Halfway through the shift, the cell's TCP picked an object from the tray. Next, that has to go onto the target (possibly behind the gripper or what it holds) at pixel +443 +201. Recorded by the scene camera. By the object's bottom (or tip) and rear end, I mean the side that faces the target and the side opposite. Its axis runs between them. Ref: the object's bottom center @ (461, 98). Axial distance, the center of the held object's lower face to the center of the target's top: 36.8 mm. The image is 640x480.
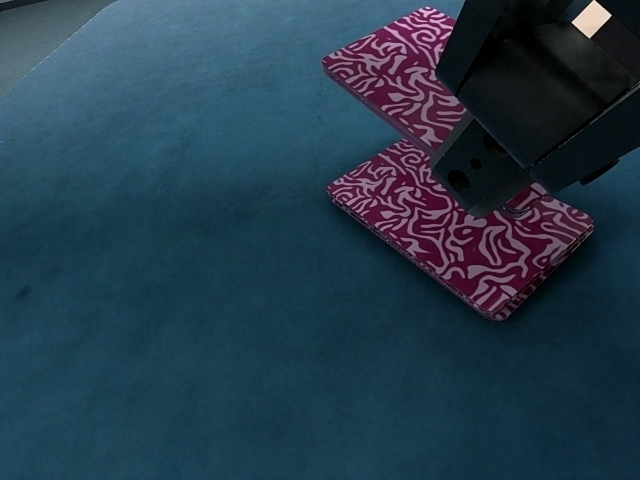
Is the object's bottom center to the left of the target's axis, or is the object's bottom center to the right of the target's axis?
right
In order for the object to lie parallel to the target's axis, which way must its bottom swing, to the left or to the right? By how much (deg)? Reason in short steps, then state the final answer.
Bottom at (461, 98)
10 mm back along its center line: (470, 72)
If it were straight, that would be at (465, 69)
The difference has a component of 6.1 px to the right
At about 3.29 px/mm, that's 6.1 / 3.29 = 1.9 mm
Its rear end leans asin(1.9 / 10) = 11° that way, so its bottom points to the left
=> right, 11°
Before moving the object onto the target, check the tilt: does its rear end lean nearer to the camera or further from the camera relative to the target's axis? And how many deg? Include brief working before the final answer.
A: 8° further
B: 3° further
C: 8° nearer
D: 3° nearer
Bottom at (461, 98)
10 mm back along its center line: (470, 72)
If it were straight, that would be at (465, 69)
The difference has a component of 2.1 px nearer to the camera
At about 1.46 px/mm, that's 2.1 / 1.46 = 1.4 mm
Its rear end leans asin(1.4 / 10) = 8° that way, so its bottom points further from the camera
=> C
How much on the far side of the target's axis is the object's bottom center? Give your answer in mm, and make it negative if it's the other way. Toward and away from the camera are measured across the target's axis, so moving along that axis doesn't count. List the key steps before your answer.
Bottom at (461, 98), target at (443, 201)
Gap along the axis ≈ 36.8 mm
Pushed straight on, it lands at (450, 180)
Its miss has a component of 22.0 px further from the camera
Scale that way ≈ 1.63 px/mm
Offset = 22.0 / 1.63 = 13.5 mm
=> 13.5
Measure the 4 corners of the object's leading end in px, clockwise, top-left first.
(319, 71), (426, 16), (627, 130), (513, 224)
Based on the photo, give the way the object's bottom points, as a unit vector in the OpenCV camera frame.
[0.03, 0.50, 0.86]
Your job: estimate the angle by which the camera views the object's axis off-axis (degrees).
54°
